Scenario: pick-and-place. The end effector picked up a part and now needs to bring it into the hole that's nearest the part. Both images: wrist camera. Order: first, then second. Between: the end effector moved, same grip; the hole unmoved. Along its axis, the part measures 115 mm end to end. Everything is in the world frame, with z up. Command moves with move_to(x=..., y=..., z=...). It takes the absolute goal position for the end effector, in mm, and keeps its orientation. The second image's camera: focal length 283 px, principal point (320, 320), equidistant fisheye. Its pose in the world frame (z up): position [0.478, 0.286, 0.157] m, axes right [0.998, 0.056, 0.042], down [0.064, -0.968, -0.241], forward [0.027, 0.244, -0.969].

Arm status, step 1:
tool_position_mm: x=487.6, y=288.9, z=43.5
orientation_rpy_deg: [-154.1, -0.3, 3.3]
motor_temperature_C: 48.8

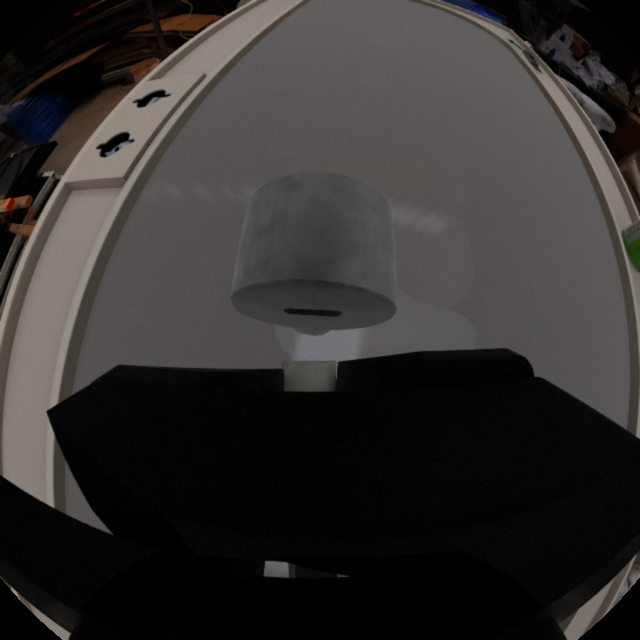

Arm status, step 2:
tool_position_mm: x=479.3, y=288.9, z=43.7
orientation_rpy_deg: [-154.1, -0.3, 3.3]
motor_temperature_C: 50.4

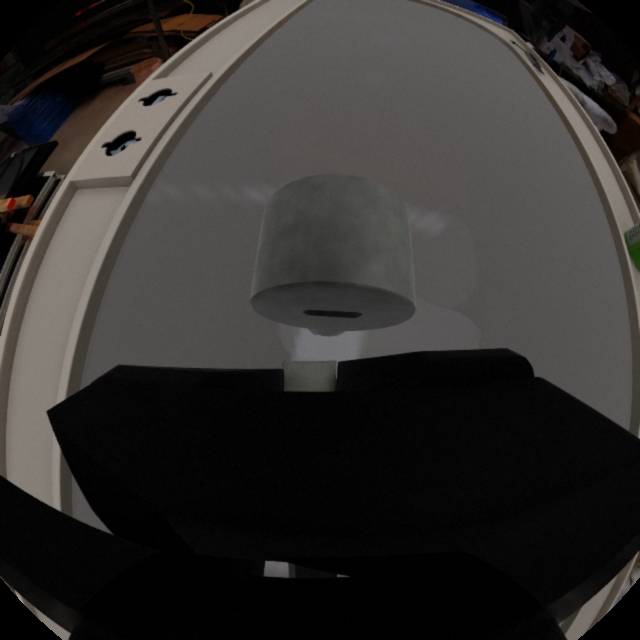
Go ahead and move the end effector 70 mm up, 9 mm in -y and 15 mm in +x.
move_to(x=494.3, y=279.9, z=113.7)
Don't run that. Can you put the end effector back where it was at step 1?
move_to(x=487.6, y=288.9, z=43.5)
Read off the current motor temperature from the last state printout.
50.4 C
